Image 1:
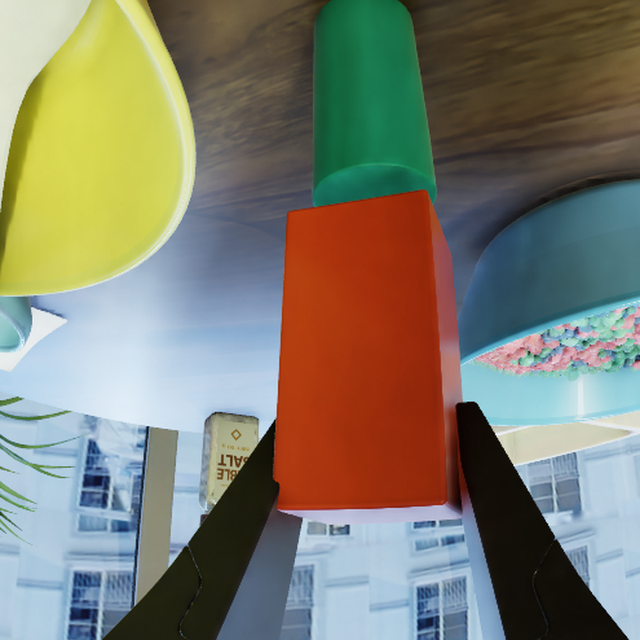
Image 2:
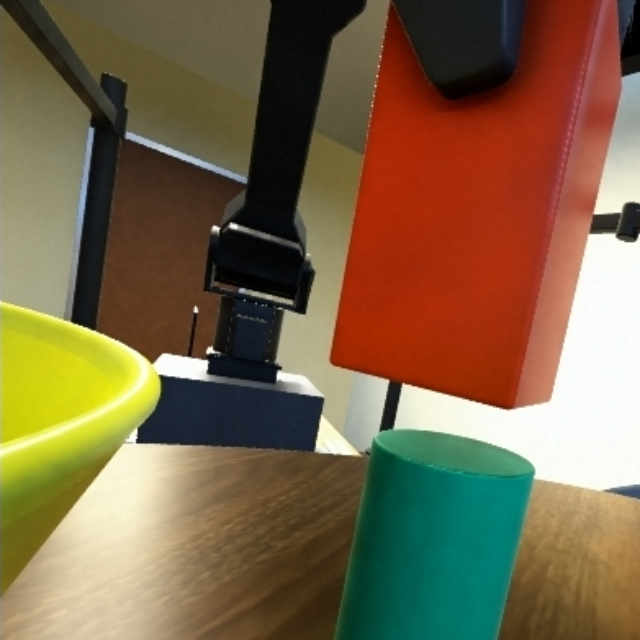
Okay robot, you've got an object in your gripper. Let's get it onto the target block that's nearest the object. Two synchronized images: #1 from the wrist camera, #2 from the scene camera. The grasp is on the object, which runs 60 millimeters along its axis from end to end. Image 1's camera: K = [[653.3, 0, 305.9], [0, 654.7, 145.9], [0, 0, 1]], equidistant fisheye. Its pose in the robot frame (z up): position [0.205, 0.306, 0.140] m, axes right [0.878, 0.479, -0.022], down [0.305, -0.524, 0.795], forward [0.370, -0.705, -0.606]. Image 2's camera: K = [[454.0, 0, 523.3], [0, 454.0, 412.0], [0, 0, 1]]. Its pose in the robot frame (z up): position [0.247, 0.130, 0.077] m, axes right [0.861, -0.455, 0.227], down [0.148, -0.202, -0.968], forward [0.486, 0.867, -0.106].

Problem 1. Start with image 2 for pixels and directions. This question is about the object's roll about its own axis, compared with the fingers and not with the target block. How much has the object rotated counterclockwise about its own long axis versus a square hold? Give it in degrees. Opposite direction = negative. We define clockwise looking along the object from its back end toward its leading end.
10

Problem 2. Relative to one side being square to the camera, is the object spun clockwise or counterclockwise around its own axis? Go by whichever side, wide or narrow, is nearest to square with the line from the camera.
clockwise

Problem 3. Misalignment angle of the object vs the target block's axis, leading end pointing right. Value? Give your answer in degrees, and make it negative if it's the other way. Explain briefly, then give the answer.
Leading end at (454, 386)
50 mm back along its center line: (518, 83)
If it were straight, that would be at (519, 84)
The difference has a component of 1.2 px left
At about 6.33 px/mm, that's 1.2 / 6.33 = 0.2 mm
Its back end leans asin(0.2 / 50) = 0° that way
=> 0

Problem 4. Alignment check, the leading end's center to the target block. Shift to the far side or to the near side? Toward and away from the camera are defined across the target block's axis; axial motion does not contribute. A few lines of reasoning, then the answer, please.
Image 2: leading end at (454, 386), target block at (457, 449)
Image 1: leading end at (374, 233), target block at (374, 200)
Let g be the gap along the axis, d the offset away from image 2's camera, and s the offset to the right in image 2
s ≈ -2.9 mm
In image 2 it looks 10.4 mm out along the axis: 0.98 g + 0.22 d = 10.4
In image 1 it looks -0.4 mm across the axis (right is positive): 0.83 d + 0.56 s = -0.4
Solving: g = 10.3 mm, d = 1.5 mm
=> near side

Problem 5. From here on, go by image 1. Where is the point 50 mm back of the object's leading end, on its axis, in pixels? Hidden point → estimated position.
(378, 467)

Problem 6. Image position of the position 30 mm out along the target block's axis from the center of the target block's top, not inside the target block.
(379, 323)

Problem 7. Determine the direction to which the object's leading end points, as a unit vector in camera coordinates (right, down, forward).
[0.03, -0.80, 0.60]

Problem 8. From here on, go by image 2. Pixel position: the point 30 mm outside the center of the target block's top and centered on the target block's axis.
(495, 276)

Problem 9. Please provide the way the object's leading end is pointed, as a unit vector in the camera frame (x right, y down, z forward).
[-0.22, 0.97, 0.11]

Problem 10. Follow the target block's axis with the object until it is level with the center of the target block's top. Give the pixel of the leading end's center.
(441, 444)

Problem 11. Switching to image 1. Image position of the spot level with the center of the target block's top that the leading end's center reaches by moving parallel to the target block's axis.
(372, 193)

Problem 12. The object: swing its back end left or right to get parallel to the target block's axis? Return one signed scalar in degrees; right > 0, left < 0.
0
